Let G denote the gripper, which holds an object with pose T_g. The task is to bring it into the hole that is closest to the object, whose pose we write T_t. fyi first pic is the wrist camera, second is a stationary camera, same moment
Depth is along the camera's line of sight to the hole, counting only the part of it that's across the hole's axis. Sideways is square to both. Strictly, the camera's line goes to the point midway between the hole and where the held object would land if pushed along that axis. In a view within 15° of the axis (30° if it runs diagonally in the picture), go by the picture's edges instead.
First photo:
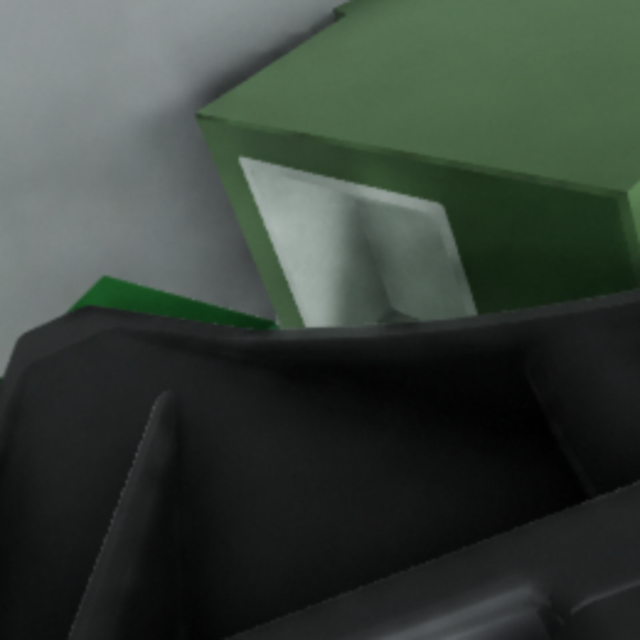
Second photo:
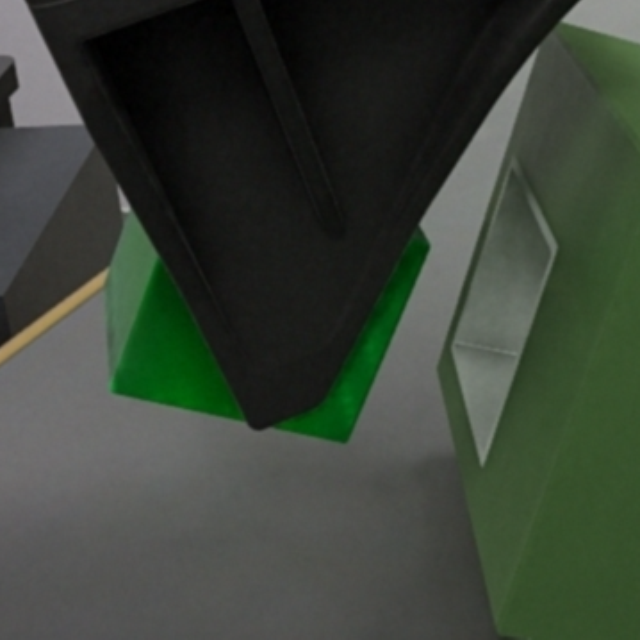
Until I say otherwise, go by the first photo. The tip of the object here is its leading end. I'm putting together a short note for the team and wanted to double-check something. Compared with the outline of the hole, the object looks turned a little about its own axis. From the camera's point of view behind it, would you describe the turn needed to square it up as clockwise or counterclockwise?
Clockwise
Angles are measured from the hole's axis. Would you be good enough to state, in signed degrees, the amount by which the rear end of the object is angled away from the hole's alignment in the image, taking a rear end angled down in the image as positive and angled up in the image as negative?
+10°
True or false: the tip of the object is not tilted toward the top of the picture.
False
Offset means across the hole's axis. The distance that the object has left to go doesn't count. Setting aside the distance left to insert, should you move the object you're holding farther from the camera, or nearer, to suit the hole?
Nearer
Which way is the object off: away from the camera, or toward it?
away
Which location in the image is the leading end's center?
(245, 394)
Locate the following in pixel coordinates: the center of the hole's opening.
(372, 302)
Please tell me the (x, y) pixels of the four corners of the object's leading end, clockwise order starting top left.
(103, 272), (277, 318), (403, 530), (222, 448)
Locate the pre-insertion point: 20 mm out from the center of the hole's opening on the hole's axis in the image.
(275, 383)
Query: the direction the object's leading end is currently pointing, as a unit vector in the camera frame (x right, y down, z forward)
[0.65, -0.61, 0.45]
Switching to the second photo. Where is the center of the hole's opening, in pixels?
(498, 302)
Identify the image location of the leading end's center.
(366, 295)
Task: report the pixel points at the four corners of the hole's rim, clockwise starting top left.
(512, 166), (552, 252), (483, 453), (454, 343)
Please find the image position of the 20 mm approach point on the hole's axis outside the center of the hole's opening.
(389, 279)
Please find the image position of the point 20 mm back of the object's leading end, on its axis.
(255, 265)
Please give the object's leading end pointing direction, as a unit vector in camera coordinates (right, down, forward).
[0.87, 0.26, 0.43]
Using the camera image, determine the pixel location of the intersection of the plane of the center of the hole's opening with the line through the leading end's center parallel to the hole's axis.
(493, 321)
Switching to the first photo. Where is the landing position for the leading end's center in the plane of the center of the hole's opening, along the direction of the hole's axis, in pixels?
(357, 300)
